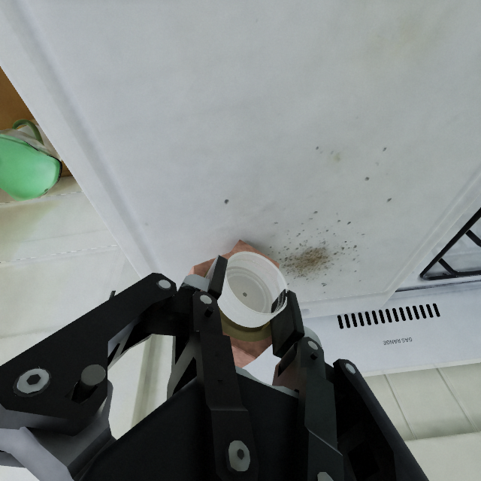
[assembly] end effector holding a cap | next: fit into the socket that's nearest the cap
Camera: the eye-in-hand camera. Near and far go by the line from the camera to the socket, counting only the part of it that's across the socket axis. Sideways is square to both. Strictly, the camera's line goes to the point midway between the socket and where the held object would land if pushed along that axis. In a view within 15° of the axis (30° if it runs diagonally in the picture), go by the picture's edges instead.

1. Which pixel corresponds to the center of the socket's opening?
(243, 296)
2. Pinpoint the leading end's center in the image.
(244, 295)
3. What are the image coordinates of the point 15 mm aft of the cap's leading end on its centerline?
(255, 283)
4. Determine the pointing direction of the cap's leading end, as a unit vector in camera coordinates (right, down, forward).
[-0.45, 0.63, 0.63]
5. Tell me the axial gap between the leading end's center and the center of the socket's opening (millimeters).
4.0 mm
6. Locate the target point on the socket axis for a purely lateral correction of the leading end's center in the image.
(246, 293)
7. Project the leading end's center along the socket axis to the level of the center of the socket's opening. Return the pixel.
(241, 298)
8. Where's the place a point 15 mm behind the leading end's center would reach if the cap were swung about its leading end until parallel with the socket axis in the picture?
(255, 283)
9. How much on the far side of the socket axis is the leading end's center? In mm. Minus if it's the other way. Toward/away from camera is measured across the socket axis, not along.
-2.3
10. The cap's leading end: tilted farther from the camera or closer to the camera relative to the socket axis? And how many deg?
0°
